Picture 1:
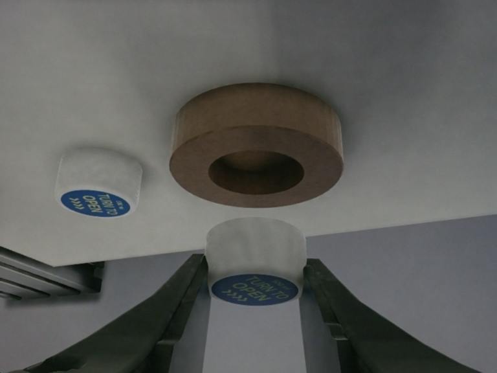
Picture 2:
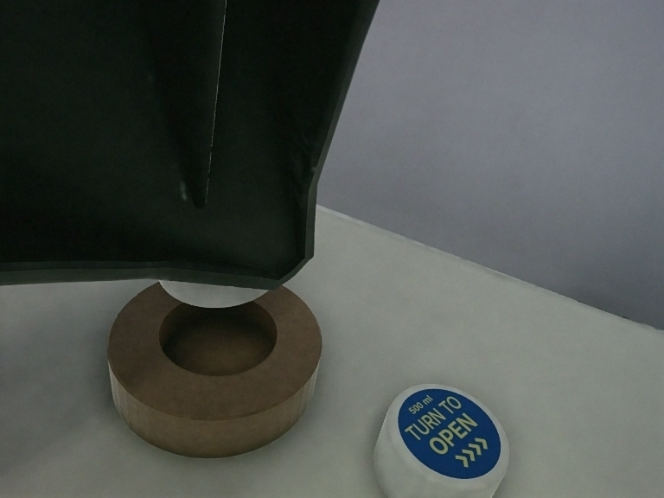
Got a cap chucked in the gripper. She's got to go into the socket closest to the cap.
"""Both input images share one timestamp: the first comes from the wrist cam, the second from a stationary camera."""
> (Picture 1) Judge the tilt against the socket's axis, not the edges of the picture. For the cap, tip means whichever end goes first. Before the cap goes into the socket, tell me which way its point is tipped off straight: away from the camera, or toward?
Away
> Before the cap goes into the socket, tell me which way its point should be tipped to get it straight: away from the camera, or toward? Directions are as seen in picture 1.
Toward
